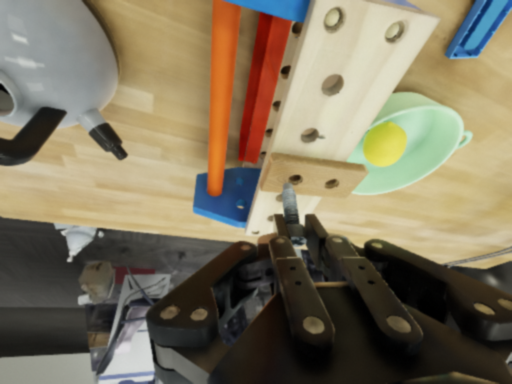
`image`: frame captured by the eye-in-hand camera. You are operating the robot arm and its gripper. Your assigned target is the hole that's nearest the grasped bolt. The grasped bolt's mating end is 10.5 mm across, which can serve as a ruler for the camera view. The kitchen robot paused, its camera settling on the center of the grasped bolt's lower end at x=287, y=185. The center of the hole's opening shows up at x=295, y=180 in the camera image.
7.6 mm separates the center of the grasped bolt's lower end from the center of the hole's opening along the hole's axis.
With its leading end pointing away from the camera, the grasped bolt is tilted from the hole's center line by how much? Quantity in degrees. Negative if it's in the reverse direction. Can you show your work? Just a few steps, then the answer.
Leading end at x=287, y=185
50 mm back along its center line: x=294, y=239
If it were straight, that would be at x=298, y=239
The difference has a component of 0.5 px nearer to the camera
At about 0.61 px/mm, that's 0.5 / 0.61 = 0.8 mm
Its rear end leans asin(0.8 / 50) = 1° that way, so its leading end points further from the camera
Answer: +1
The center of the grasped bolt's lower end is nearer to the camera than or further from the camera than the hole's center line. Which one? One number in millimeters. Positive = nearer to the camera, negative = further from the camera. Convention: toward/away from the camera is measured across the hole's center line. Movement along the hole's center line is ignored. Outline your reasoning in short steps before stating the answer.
Leading end at x=287, y=185, hole at x=295, y=180
Gap along the axis ≈ 7.6 mm
Pushed straight in, it lands at x=286, y=178
Its miss has a component of 3.4 px nearer to the camera
Scale that way ≈ 0.73 px/mm
Offset = 3.4 / 0.73 = 4.7 mm
Answer: +4.7
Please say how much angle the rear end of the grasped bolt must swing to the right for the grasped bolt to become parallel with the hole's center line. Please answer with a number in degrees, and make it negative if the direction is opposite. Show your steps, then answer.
Leading end at x=287, y=185
50 mm back along its center line: x=294, y=239
If it were straight, that would be at x=298, y=239
The difference has a component of 4.1 px to the left
At about 1.41 px/mm, that's 4.1 / 1.41 = 2.9 mm
Its rear end leans asin(2.9 / 50) = 3° that way, so its leading end points to the right
Answer: +3
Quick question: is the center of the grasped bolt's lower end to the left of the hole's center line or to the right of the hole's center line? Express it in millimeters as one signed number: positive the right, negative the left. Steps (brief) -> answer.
Leading end at x=287, y=185, hole at x=295, y=180
Gap along the axis ≈ 7.6 mm
Pushed straight in, it lands at x=286, y=178
Its miss has a component of 8.5 px to the left
Scale that way ≈ 1.16 px/mm
Offset = 8.5 / 1.16 = 7.3 mm
Answer: -7.3
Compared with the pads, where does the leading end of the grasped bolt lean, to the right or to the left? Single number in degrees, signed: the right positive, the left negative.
0
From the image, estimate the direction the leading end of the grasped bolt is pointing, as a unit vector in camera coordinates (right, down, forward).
[-0.01, -0.79, 0.62]
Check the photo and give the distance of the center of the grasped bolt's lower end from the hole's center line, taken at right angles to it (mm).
8.7 mm
